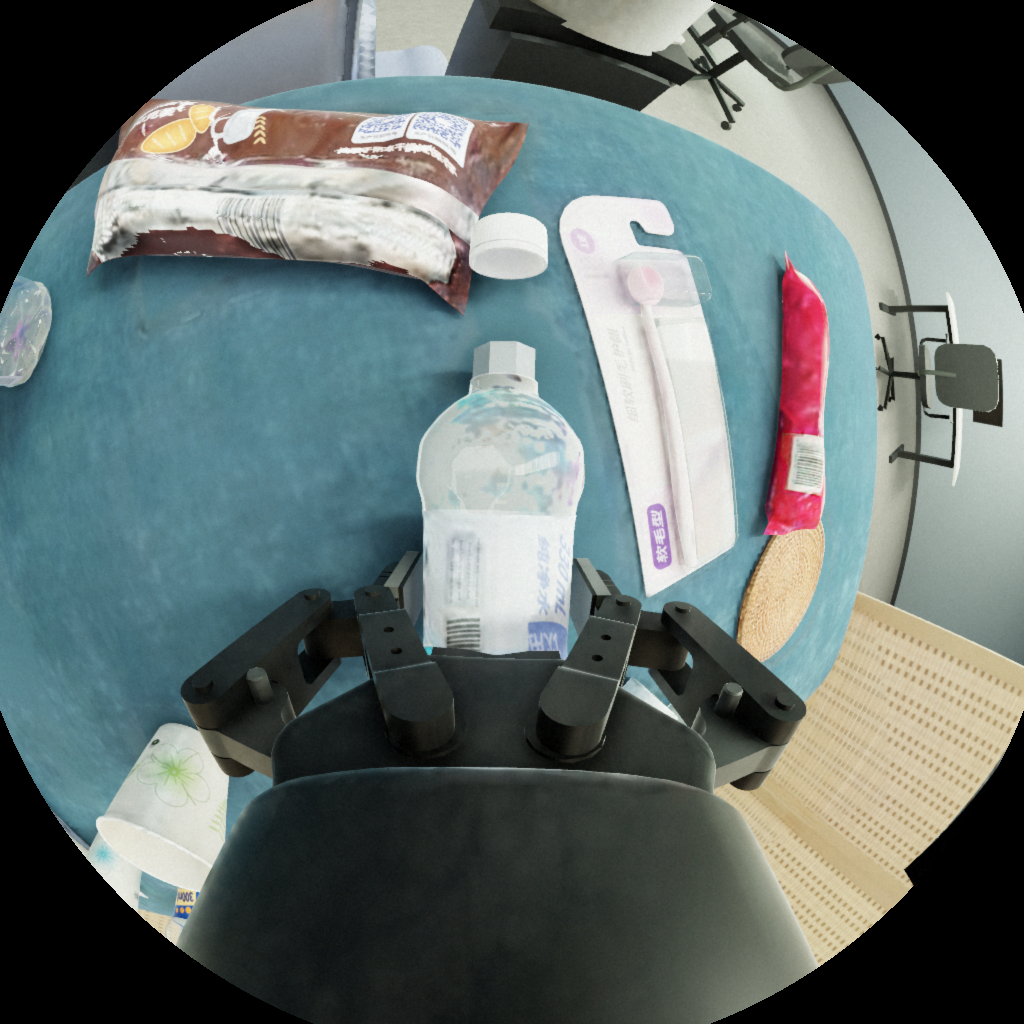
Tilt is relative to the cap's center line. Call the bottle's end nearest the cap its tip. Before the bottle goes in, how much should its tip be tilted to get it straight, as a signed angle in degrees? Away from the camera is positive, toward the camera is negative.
-10°

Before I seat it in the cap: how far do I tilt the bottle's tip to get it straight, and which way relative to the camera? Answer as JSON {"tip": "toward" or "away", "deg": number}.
{"tip": "toward", "deg": 10}

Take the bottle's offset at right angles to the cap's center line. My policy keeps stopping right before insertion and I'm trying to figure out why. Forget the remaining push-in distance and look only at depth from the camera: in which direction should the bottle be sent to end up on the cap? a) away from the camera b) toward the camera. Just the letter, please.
b

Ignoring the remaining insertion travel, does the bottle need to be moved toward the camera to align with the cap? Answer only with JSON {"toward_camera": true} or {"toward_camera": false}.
{"toward_camera": true}

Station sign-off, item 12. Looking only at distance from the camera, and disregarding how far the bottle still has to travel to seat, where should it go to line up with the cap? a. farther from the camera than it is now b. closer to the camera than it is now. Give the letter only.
b
